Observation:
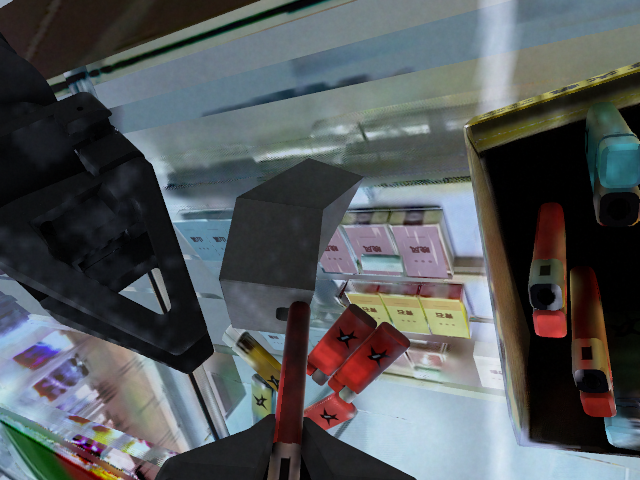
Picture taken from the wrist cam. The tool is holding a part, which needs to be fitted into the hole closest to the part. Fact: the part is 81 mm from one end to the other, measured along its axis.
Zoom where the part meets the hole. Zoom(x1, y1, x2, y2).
zoom(140, 200, 420, 480)
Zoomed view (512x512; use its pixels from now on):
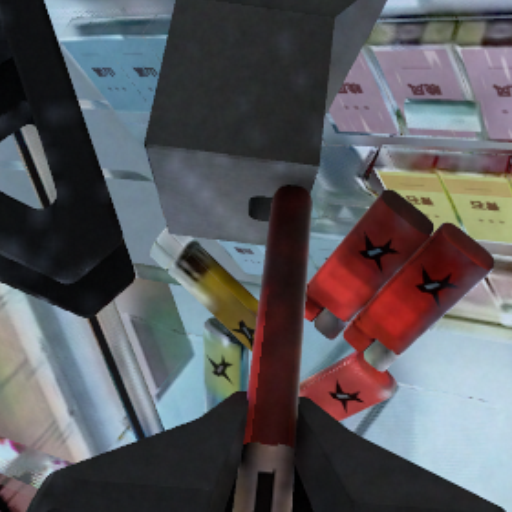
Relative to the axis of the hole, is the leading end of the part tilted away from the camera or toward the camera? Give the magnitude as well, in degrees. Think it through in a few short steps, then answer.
If it were straight, the part would be seen about 74° from end-on
It's seen about 49° from end-on
Its rear end leans 74 - 49 = 25° toward the camera, so its leading end points away from the camera
Answer: 25 degrees away
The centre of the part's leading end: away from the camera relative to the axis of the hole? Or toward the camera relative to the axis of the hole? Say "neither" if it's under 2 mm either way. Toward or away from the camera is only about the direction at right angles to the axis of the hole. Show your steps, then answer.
Leading end at [290, 213], hole at [267, 209]
Gap along the axis ≈ 5.1 mm
Pushed straight in, it lands at [292, 194]
Its miss has a component of 18.2 px toward the camera
Scale that way ≈ 1.11 px/mm
Offset = 18.2 / 1.11 = 16.4 mm
Answer: toward
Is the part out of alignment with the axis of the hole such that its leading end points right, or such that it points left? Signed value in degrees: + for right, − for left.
0
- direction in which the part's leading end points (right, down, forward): [0.04, -0.61, 0.79]
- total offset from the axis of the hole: 17.5 mm
